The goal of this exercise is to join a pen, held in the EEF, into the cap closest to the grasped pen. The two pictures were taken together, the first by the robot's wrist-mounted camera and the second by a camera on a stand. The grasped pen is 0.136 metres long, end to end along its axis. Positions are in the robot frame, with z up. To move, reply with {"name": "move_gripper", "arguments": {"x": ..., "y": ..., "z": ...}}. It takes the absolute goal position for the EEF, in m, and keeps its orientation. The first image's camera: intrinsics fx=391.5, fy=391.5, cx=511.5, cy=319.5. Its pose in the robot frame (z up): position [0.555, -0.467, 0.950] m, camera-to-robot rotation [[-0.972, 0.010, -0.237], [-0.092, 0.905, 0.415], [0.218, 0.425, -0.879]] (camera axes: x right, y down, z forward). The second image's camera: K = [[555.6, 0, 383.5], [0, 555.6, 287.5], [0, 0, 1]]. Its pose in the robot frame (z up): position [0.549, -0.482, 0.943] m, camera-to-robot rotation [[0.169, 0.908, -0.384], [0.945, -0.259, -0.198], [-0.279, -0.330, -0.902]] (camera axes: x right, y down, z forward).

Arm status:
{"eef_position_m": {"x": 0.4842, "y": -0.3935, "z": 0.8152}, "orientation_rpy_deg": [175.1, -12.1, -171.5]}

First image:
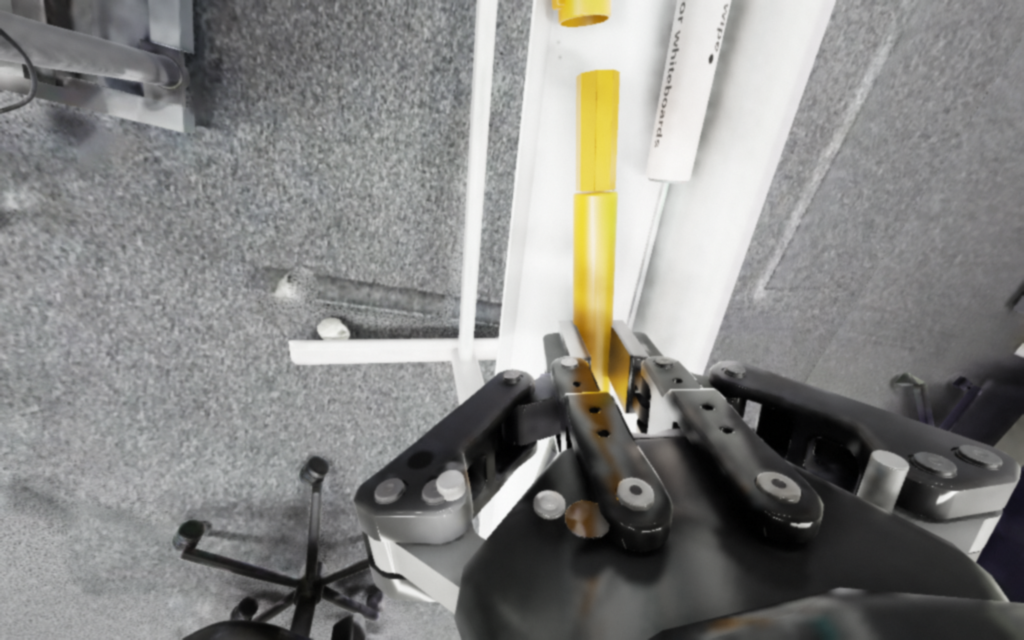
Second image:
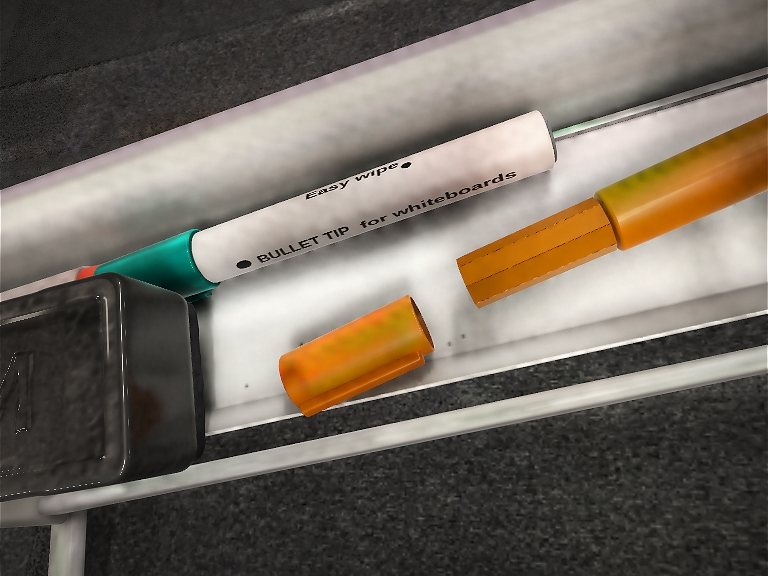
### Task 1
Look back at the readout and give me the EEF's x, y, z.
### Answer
{"x": 0.4842, "y": -0.3935, "z": 0.8152}
